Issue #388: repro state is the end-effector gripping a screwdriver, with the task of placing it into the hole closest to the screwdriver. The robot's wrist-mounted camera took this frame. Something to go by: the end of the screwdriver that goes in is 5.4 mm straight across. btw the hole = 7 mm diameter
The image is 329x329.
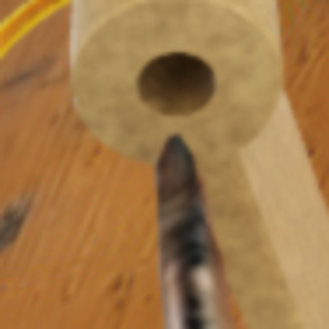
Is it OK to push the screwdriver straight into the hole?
Not yet. Swing the screwdriver's rear end 4° left, pivoting on its leading end. Then slide it straight in.
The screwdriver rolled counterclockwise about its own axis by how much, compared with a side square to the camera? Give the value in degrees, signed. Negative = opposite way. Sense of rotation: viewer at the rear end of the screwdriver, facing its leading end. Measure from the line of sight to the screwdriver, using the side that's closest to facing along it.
12
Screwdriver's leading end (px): [175, 137]
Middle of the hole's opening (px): [176, 84]
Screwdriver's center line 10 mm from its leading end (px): [184, 212]
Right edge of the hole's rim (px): [216, 83]
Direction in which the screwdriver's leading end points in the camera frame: [-0.08, -0.64, 0.76]
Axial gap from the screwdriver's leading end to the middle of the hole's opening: 8 mm
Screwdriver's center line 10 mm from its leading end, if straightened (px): [177, 210]
